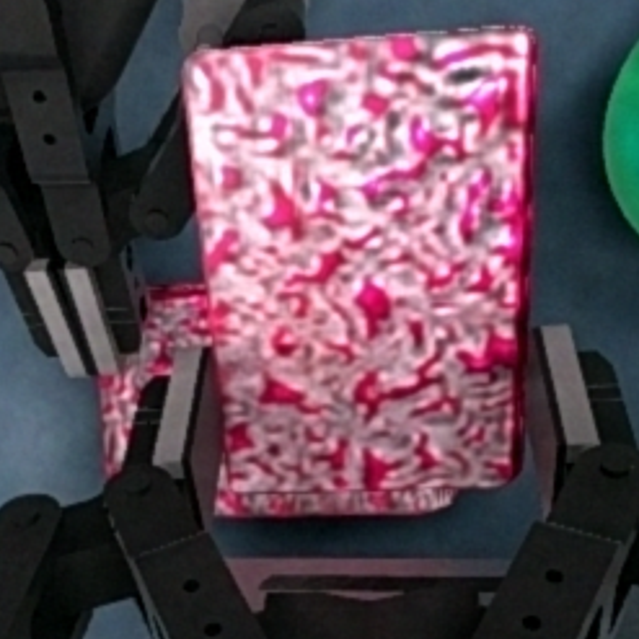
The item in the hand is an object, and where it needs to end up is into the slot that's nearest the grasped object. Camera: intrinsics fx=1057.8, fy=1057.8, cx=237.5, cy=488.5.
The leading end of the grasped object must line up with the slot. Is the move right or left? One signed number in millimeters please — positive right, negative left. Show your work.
Leading end at (374, 490), slot at (397, 583)
Gap along the axis ≈ 25.2 mm
Pushed straight in, it lands at (378, 588)
Its miss has a component of 19.6 px left
Scale that way ≈ 4.53 px/mm
Offset = 19.6 / 4.53 = 4.3 mm
=> 4.3

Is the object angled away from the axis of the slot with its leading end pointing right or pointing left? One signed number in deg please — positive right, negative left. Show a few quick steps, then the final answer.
Leading end at (374, 490)
50 mm back along its center line: (366, 260)
If it were straight, that would be at (367, 259)
The difference has a component of 1.2 px left
At about 5.37 px/mm, that's 1.2 / 5.37 = 0.2 mm
Its rear end leans asin(0.2 / 50) = 0° that way
=> 0

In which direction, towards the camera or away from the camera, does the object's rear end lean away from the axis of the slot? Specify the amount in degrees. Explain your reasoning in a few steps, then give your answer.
If it were straight, the object would be seen about 60° from end-on
It's seen about 60° from end-on
Its rear end leans 60 - 60 = 0°
=> 0°

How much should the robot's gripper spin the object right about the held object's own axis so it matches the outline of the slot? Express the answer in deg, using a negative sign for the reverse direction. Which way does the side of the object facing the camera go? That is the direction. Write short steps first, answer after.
Across its leading end, its midline runs from (237, 494) to (517, 485)
Matched to the slot, that would run from (238, 491) to (517, 488)
So it's rolled about 2° right
=> -2

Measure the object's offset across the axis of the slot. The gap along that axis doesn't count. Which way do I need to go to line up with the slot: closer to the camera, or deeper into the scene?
Deeper into the scene.

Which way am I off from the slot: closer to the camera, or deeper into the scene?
Closer to the camera.
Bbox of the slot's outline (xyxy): [257, 574, 541, 592]
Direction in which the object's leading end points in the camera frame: [0.10, 0.86, 0.50]
